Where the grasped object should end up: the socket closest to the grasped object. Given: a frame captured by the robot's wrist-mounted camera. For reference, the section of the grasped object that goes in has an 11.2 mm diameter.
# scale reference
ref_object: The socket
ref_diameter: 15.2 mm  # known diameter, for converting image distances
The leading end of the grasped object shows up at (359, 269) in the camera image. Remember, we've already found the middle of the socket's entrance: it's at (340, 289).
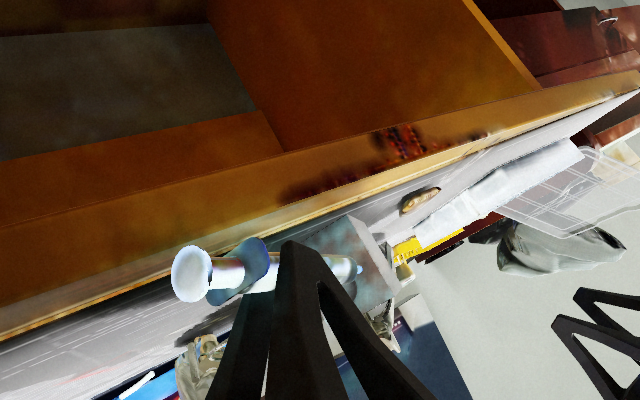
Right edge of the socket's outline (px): (357, 289)
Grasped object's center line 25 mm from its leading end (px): (328, 269)
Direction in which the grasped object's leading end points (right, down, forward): [0.54, 0.14, 0.83]
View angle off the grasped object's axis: 27°

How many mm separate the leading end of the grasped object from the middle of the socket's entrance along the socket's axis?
Hard to tell when looking along the axis: probably 0 to 14 mm. A side view would settle it.
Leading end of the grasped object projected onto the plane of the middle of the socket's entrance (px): (361, 268)

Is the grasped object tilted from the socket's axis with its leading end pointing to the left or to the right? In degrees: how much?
16° right

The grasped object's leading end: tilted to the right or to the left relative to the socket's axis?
Right

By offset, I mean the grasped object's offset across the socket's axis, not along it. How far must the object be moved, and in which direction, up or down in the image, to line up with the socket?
9.0 mm down

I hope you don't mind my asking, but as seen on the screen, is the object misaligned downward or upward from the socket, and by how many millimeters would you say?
Upward, 9.0 mm

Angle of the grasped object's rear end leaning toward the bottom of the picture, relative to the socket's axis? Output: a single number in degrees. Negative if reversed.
-1

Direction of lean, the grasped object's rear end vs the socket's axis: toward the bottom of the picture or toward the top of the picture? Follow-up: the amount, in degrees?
1° up
